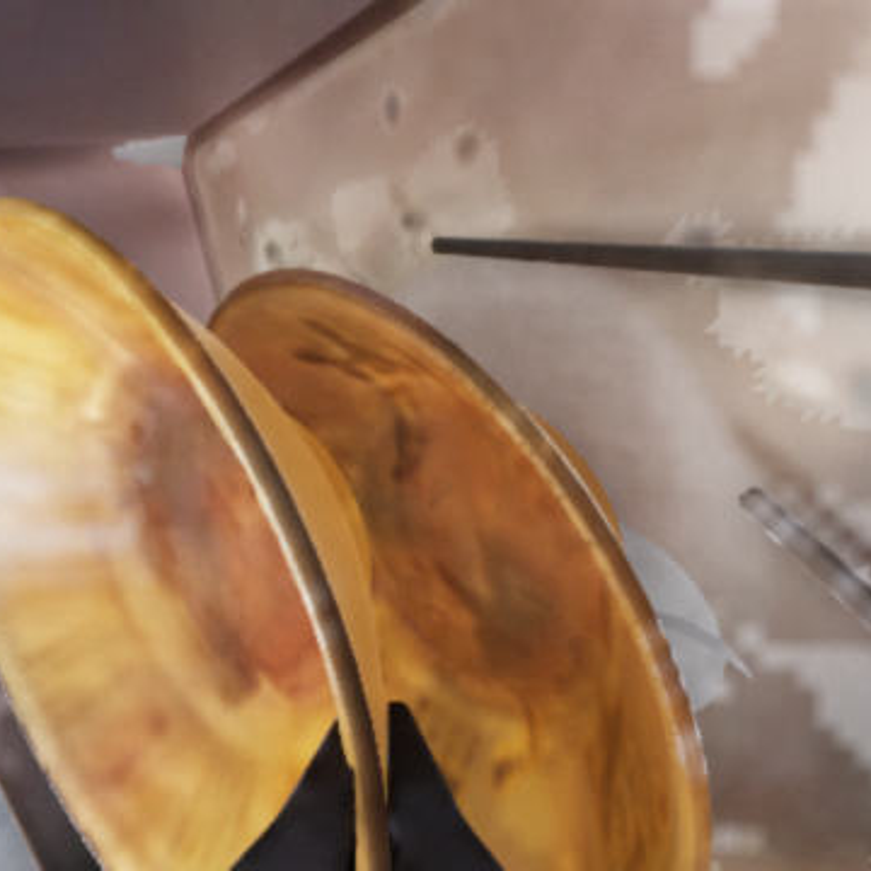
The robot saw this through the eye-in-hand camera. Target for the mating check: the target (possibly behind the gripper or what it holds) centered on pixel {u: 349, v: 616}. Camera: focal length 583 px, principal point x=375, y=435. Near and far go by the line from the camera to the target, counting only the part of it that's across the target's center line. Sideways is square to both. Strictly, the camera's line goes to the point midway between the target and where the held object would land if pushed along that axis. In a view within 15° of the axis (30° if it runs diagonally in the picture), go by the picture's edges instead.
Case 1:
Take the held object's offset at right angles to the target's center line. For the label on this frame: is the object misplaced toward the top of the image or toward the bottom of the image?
Top

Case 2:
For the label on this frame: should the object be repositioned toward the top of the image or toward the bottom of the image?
Bottom

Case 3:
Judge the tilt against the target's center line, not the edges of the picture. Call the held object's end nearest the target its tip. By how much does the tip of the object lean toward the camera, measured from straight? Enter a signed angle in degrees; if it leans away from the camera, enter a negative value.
-13°
